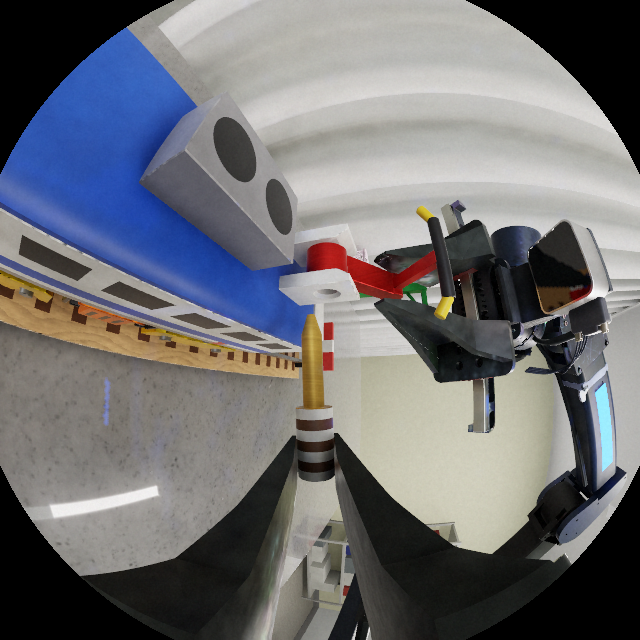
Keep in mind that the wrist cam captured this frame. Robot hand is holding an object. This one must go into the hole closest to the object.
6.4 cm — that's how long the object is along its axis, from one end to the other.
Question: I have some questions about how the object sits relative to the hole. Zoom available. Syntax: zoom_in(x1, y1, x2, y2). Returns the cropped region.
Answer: zoom_in(250, 270, 410, 430)
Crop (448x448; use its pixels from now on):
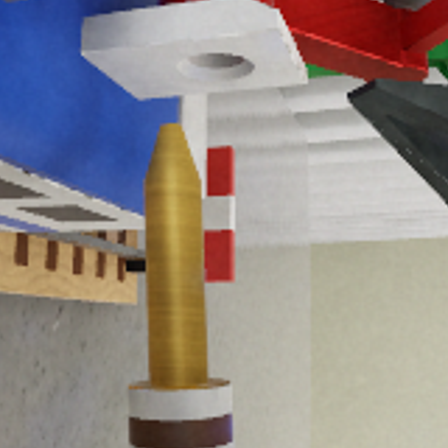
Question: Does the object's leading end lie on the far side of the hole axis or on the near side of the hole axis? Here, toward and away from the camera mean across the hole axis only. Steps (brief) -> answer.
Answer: Leading end at (170, 126), hole at (216, 66)
Gap along the axis ≈ 10.3 mm
Pushed straight in, it lands at (174, 58)
Its miss has a component of 7.1 px to the near side
Scale that way ≈ 2.45 px/mm
Offset = 7.1 / 2.45 = 2.9 mm
=> Near side
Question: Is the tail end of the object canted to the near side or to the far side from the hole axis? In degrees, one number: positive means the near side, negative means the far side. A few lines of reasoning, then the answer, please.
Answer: If it were straight, the object would be seen about 74° from end-on
It's seen about 75° from end-on
Its tail end leans 75 - 74 = 1° to the far side, so its leading end points to the near side
=> -1
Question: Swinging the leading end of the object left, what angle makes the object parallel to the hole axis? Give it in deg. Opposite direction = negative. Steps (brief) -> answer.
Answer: Leading end at (170, 126)
30 mm back along its center line: (177, 342)
If it were straight, that would be at (162, 342)
The difference has a component of 15.2 px right
At about 7.48 px/mm, that's 15.2 / 7.48 = 2.0 mm
Its tail end leans asin(2.0 / 30) = 4° that way, so its leading end points left
=> -4
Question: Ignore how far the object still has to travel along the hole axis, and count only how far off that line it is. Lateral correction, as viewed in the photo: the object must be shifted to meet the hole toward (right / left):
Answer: Right
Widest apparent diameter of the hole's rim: 68 px
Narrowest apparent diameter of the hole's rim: 24 px
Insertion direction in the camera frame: [0.03, -0.97, 0.25]
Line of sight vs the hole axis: 69 degrees
